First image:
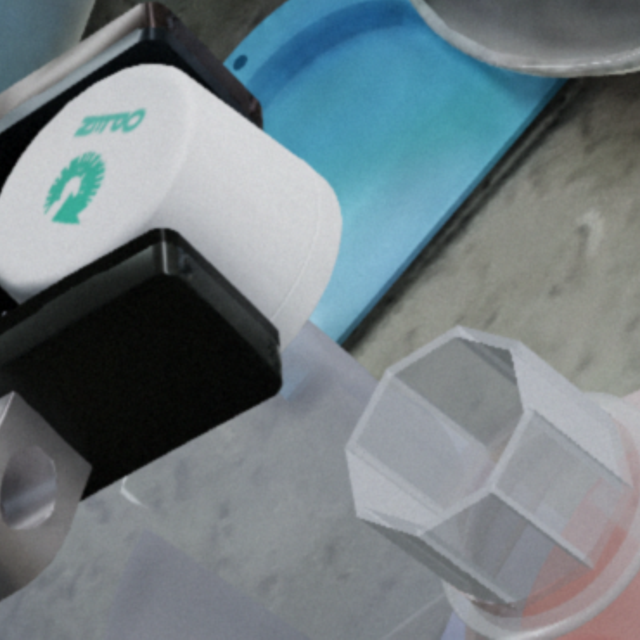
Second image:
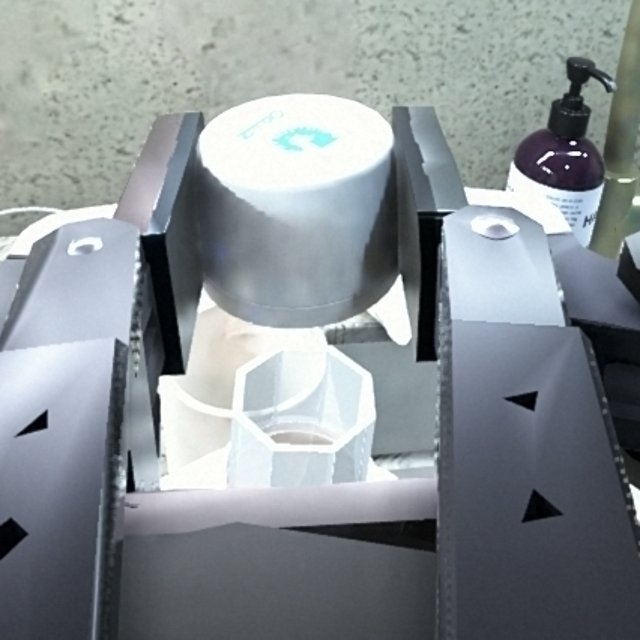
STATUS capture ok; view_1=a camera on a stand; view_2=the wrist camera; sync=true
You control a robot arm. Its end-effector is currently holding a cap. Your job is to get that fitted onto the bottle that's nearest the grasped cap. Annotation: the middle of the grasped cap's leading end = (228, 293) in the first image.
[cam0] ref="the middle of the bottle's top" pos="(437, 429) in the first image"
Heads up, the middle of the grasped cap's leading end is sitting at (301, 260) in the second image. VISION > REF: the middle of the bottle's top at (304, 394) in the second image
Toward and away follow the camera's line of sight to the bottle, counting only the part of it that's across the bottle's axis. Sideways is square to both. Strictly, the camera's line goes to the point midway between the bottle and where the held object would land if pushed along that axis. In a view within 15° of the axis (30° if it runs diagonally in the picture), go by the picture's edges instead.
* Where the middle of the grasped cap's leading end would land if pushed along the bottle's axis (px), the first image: (405, 428)
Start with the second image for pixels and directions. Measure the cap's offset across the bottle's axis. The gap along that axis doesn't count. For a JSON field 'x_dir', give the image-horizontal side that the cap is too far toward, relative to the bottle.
left
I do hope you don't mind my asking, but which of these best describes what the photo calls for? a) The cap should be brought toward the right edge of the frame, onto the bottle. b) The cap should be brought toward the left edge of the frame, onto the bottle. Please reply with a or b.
a
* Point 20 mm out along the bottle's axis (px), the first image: (330, 347)
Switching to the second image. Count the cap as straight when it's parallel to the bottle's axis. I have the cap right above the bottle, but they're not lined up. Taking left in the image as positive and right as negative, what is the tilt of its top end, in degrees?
6°
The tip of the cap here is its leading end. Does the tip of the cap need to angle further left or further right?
Further left
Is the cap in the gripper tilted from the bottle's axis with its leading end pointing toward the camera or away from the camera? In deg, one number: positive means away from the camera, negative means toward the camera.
2
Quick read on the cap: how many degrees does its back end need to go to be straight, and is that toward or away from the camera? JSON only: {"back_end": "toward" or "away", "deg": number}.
{"back_end": "away", "deg": 2}
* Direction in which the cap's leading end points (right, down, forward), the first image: [0.62, 0.56, 0.55]
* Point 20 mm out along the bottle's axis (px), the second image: (313, 305)
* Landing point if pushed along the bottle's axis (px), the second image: (288, 411)
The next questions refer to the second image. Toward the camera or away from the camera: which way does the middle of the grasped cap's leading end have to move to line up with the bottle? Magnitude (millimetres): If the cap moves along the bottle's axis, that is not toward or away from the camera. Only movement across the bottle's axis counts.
Away, 4.2 mm
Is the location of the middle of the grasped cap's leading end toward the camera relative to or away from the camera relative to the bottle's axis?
Toward
